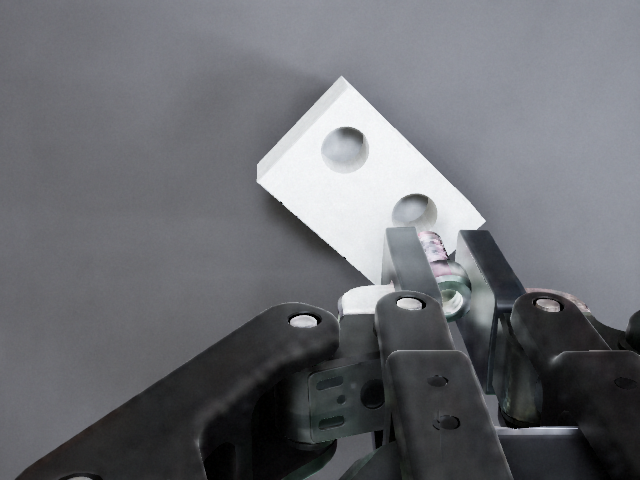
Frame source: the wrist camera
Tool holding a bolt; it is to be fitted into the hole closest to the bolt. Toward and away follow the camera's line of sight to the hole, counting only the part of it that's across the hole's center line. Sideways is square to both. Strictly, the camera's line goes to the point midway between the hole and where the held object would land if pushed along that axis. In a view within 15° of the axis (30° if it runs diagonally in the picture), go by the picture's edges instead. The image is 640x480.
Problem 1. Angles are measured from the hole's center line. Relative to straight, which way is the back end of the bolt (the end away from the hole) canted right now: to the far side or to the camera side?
Far side
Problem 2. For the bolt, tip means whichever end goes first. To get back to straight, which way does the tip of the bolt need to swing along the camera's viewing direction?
Away from the camera
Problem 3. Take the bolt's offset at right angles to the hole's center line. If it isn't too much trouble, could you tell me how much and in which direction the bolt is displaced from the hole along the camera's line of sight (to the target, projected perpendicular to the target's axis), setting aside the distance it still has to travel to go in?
5.9 mm away from the camera
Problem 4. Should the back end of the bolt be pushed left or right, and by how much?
Right, 5.2°
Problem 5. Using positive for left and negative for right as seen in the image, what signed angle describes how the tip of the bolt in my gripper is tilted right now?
-5.2°
